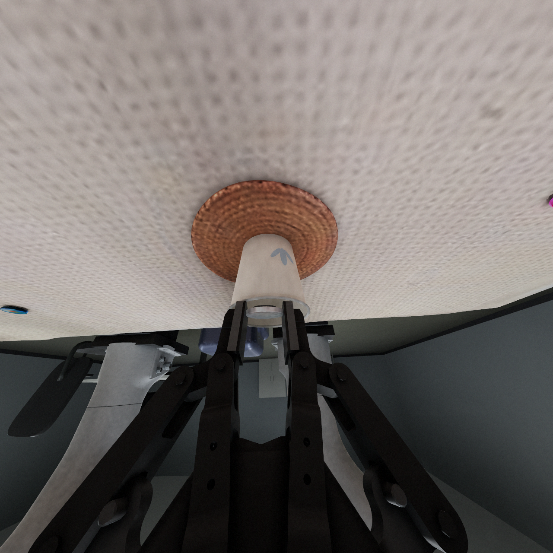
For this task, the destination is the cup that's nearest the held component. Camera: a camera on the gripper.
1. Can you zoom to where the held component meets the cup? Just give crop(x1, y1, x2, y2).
crop(130, 150, 360, 380)
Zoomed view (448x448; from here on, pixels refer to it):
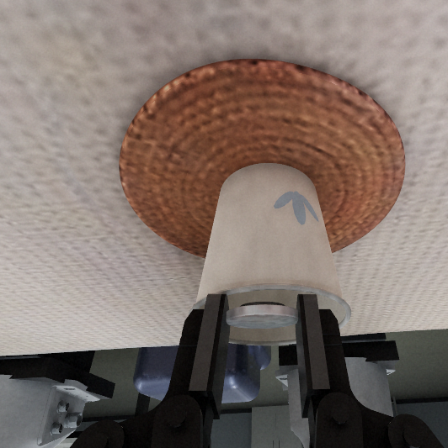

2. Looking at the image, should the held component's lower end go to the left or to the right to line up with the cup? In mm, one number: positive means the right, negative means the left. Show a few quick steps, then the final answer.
Leading end at (262, 306), cup at (270, 322)
Gap along the axis ≈ 2.4 mm
Pushed straight in, it lands at (262, 301)
Its miss has a component of 8.0 px to the left
Scale that way ≈ 2.37 px/mm
Offset = 8.0 / 2.37 = 3.4 mm
Answer: 3.4

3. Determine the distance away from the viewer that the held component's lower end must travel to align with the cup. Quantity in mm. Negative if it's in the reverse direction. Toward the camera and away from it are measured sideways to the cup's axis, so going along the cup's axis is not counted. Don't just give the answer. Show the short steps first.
Leading end at (262, 306), cup at (270, 322)
Gap along the axis ≈ 2.4 mm
Pushed straight in, it lands at (262, 301)
Its miss has a component of 21.8 px toward the viewer
Scale that way ≈ 0.88 px/mm
Offset = 21.8 / 0.88 = 24.8 mm
Answer: 24.8

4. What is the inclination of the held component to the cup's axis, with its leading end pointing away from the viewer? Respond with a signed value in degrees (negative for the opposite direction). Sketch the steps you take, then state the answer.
If it were straight, the held component would be seen about 67° from end-on
It's seen about 77° from end-on
Its tail end leans 77 - 67 = 10° away from the viewer, so its leading end points toward the viewer
Answer: -10
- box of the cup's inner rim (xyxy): [193, 290, 346, 344]
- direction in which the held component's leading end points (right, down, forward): [-0.03, -0.92, 0.40]
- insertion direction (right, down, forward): [-0.04, -0.84, 0.54]
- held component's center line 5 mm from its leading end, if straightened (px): (262, 319)
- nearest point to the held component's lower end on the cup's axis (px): (270, 327)
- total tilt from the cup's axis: 9°
